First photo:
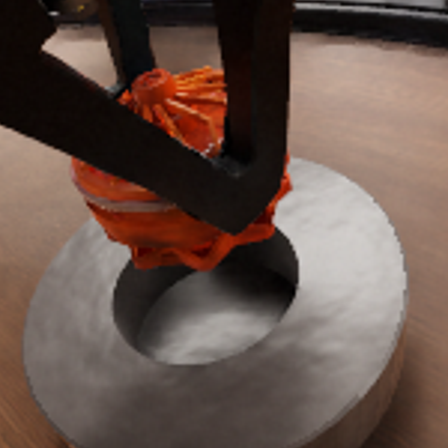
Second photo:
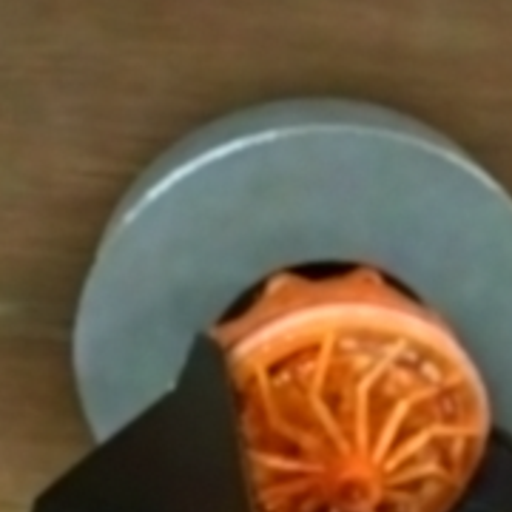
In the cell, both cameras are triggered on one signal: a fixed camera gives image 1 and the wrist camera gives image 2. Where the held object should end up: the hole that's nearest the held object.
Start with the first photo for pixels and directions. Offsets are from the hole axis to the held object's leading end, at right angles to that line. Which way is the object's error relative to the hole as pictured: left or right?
Right
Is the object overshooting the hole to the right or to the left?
right
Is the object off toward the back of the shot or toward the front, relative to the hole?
Toward the back
